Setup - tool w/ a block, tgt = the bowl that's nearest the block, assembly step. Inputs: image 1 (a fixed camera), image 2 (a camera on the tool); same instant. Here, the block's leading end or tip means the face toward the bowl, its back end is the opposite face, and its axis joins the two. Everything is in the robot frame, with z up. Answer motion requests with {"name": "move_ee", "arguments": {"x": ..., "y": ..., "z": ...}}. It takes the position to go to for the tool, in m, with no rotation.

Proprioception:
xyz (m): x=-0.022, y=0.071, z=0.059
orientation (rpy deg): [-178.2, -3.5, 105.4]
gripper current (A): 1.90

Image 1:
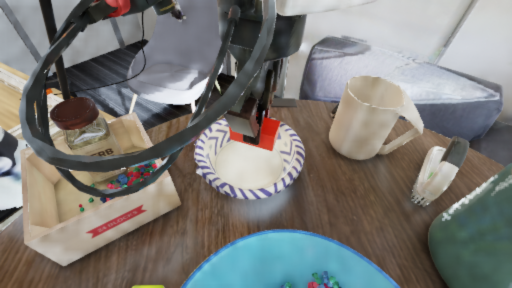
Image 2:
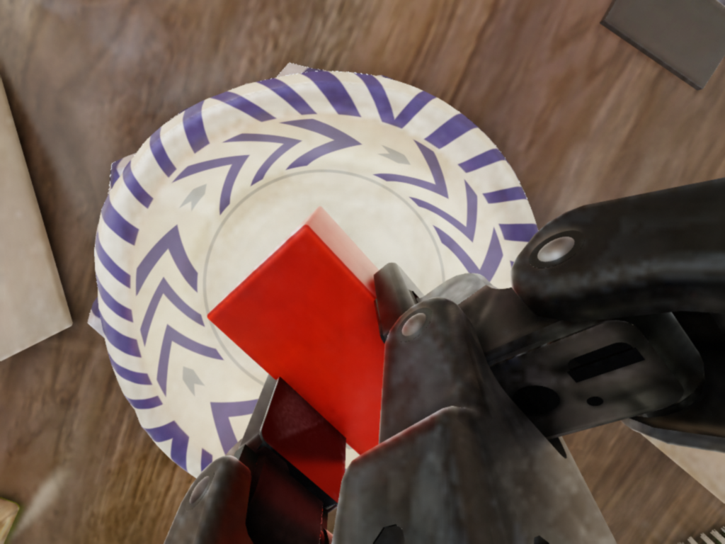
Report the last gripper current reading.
1.90 A
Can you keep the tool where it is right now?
{"name": "move_ee", "arguments": {"x": -0.022, "y": 0.071, "z": 0.059}}
